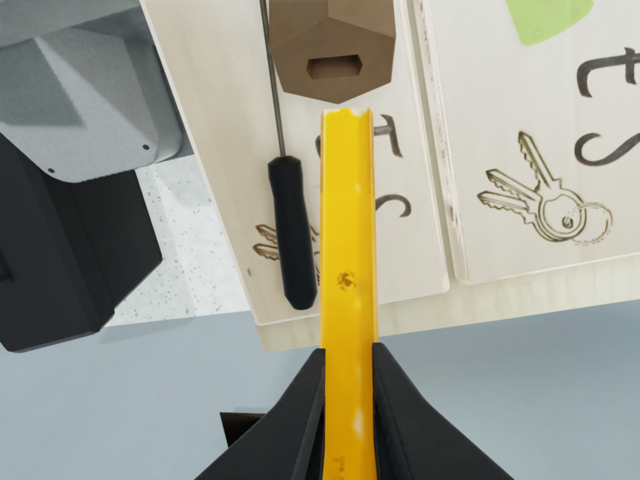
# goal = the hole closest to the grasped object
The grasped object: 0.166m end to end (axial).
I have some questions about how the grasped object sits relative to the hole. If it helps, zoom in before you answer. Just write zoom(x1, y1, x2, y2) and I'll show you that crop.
zoom(170, 0, 550, 380)
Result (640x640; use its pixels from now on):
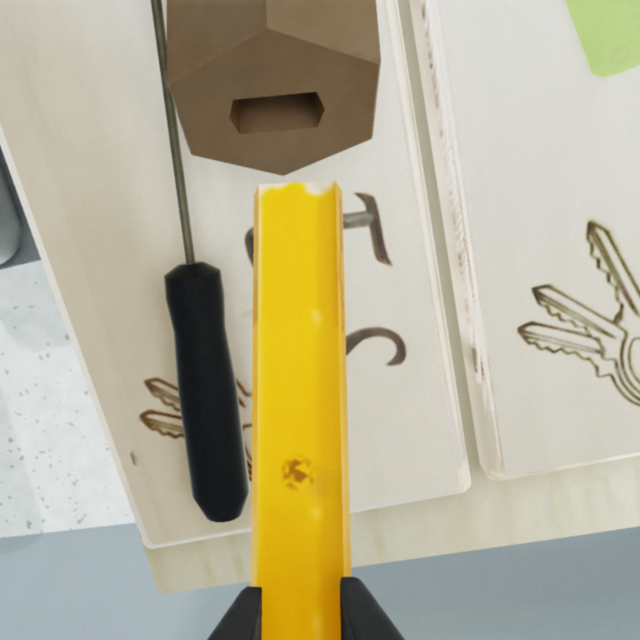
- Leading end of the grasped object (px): (297, 193)
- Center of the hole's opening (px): (276, 113)
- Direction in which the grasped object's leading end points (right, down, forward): [0.01, -0.98, 0.21]
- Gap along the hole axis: 25.6 mm
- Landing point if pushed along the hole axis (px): (292, 78)
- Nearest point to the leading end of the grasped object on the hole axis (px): (281, 221)
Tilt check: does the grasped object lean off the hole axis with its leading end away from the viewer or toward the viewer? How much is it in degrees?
Toward, 1°
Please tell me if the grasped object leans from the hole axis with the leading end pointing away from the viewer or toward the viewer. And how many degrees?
Toward, 1°
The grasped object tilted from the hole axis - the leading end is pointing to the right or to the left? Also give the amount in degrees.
Right, 2°
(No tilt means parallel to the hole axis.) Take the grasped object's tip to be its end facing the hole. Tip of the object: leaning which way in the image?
Right
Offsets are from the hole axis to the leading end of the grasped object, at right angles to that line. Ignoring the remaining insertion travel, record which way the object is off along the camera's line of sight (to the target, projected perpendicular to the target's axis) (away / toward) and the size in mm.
Toward, 10.6 mm
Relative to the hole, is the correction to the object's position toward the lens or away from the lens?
Away from the lens
